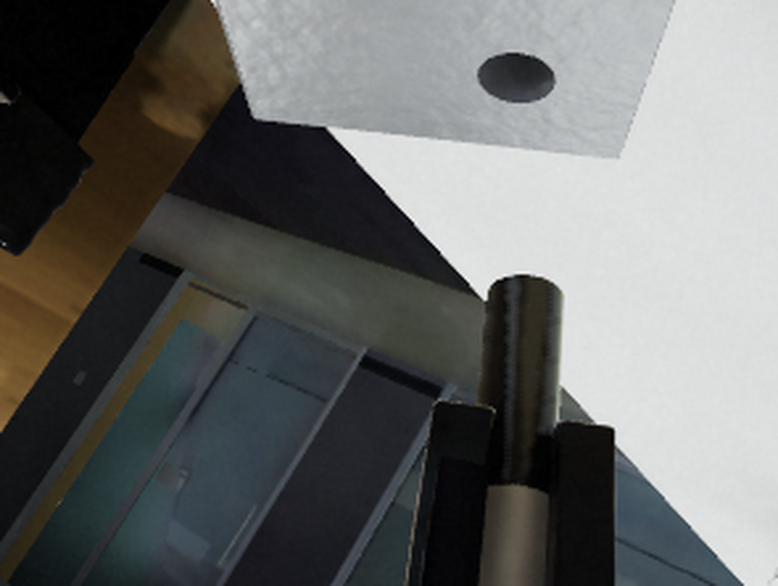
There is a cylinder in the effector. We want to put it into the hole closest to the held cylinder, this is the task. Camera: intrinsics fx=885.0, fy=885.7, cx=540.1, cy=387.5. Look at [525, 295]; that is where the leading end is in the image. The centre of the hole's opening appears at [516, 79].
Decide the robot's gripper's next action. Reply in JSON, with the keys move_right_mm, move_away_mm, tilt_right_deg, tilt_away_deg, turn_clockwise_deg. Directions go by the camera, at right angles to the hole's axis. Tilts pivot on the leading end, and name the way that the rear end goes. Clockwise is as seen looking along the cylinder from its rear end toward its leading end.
{"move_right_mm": -3.5, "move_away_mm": -3.6, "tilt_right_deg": 0, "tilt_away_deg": 8, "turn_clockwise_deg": 0}
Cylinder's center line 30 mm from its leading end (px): [511, 504]
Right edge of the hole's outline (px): [555, 82]
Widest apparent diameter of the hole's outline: 78 px
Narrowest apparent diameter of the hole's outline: 50 px
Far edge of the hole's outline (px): [515, 103]
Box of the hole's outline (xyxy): [477, 52, 555, 103]
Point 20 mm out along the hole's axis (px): [507, 202]
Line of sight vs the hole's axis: 52.9°
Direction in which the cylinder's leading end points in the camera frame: [0.05, -0.89, 0.45]
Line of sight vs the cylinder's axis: 57.7°
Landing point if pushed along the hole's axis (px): [539, 96]
